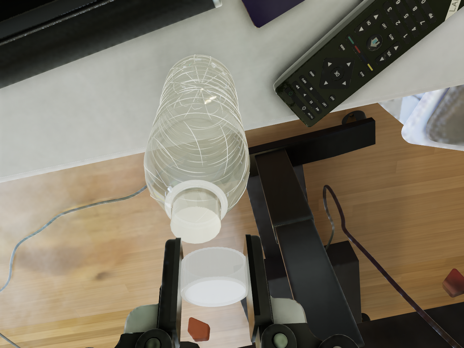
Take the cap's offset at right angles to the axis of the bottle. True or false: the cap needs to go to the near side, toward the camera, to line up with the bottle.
True
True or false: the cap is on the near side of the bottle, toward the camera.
False
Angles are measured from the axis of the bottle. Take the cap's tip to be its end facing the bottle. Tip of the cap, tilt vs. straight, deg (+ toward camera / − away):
12°
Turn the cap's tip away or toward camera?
away
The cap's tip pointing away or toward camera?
toward
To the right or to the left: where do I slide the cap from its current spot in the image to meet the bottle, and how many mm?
To the left, 8 mm
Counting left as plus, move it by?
8 mm
